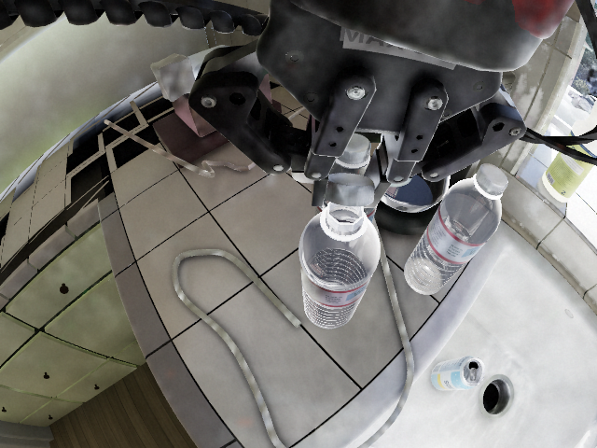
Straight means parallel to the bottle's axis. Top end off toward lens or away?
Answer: away
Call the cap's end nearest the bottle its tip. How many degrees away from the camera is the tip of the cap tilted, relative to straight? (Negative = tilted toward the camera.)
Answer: -29°
